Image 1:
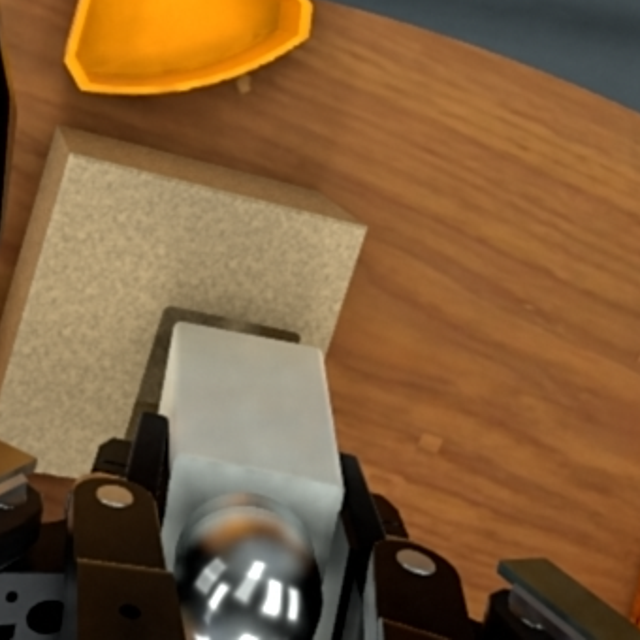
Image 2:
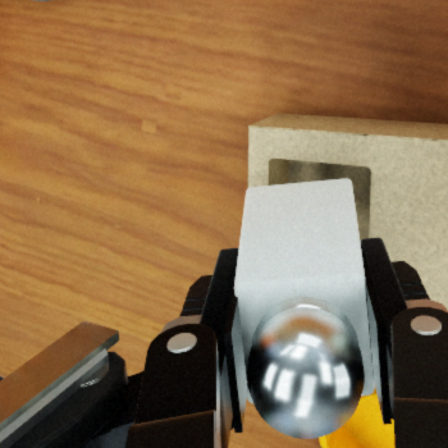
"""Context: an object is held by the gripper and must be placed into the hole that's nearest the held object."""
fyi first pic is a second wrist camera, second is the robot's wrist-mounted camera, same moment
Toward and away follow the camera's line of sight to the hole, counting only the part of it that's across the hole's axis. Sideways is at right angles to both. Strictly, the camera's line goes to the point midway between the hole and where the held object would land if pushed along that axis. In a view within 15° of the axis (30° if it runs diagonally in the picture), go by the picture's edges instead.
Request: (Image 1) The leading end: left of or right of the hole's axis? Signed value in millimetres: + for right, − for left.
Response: 3
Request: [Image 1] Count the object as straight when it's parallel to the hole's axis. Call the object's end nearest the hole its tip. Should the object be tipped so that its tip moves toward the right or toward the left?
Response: Its tip should move toward the left.
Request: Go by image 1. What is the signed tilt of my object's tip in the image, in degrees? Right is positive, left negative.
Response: 11°
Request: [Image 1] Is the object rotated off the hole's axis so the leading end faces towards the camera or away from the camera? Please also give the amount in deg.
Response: away, 13°
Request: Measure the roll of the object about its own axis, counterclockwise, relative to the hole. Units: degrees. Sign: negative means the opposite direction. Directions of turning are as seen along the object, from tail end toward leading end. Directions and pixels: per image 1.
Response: 7
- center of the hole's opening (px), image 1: (213, 388)
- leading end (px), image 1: (235, 404)
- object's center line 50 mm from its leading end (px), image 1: (242, 517)
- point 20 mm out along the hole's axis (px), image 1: (235, 430)
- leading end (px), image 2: (303, 232)
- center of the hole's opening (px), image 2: (317, 213)
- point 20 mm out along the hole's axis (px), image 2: (301, 233)
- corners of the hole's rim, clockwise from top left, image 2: (268, 157), (371, 167), (367, 272), (267, 257)
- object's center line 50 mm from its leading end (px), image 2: (304, 314)
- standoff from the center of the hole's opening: 12 mm
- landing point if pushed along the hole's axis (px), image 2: (313, 220)
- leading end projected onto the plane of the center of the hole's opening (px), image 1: (221, 379)
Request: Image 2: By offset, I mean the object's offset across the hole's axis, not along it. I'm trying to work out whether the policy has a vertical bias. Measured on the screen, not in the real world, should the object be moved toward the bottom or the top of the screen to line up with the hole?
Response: Top
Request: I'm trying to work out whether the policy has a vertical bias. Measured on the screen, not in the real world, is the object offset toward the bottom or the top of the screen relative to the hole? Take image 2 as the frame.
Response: Bottom
